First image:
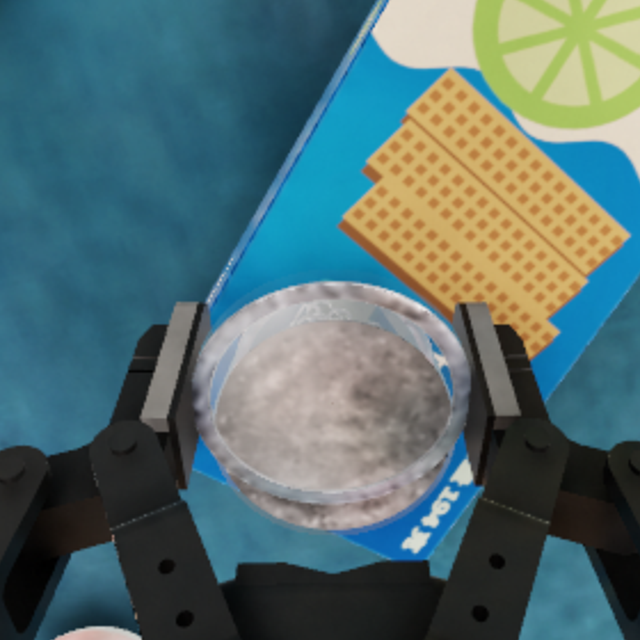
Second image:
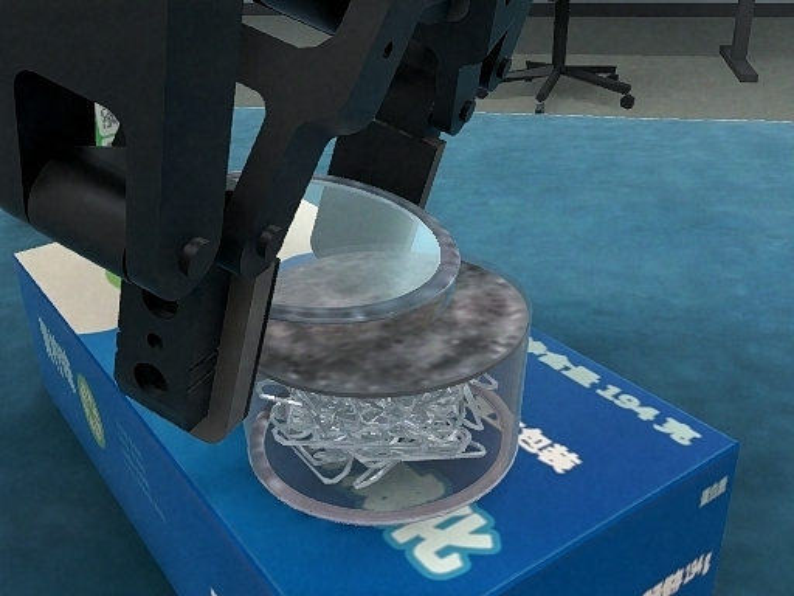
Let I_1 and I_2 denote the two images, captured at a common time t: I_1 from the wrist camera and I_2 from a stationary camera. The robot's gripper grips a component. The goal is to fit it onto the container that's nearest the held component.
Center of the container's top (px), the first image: (334, 430)
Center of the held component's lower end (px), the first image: (332, 385)
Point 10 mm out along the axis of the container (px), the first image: (334, 453)
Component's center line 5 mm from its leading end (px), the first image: (332, 400)
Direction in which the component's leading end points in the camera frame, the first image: [-0.06, -0.48, 0.88]
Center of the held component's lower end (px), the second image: (300, 261)
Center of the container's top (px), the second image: (378, 310)
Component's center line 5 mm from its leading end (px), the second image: (303, 238)
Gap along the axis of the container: 0.008 m
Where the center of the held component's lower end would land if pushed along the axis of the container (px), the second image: (303, 297)
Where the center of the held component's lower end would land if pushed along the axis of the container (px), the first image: (332, 369)
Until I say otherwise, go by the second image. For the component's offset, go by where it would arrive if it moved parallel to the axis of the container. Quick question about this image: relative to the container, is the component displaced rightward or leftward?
It's displaced leftward.
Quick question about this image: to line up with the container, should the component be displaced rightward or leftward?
It should be displaced rightward.
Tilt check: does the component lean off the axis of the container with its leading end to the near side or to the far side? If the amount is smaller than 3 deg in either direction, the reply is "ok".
Far side
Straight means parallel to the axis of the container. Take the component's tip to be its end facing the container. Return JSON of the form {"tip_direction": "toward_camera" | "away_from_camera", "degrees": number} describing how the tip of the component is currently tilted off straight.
{"tip_direction": "away_from_camera", "degrees": 4.3}
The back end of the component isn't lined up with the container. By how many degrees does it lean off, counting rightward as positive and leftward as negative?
+9.7°
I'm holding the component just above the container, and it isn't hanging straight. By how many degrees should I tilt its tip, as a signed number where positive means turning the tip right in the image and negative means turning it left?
9.7°
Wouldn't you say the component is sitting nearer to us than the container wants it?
No
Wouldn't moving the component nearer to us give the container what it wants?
Yes
